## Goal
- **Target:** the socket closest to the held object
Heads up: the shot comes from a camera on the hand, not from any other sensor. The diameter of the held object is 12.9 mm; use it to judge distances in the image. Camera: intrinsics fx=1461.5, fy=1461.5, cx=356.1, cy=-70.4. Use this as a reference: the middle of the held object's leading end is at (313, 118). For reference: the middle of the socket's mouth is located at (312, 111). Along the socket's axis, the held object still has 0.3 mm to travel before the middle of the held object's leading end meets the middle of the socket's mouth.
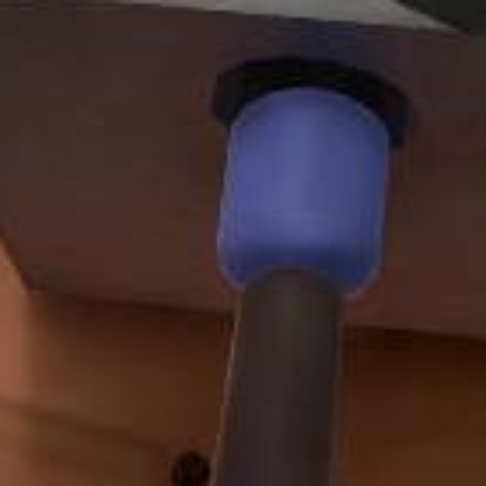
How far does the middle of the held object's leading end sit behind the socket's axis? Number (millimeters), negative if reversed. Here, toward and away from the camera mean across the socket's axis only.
0

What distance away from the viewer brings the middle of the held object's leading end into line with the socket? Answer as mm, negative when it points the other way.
0

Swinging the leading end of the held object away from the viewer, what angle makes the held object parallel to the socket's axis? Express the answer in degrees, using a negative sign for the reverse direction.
-4

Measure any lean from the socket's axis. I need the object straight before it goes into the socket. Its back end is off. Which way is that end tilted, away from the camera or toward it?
Toward the camera.
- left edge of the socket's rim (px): (205, 96)
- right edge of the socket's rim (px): (419, 127)
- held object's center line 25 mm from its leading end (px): (279, 415)
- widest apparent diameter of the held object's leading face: 151 px
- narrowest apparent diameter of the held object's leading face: 80 px
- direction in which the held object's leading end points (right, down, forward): [0.08, -0.77, 0.64]
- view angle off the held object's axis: 58 deg
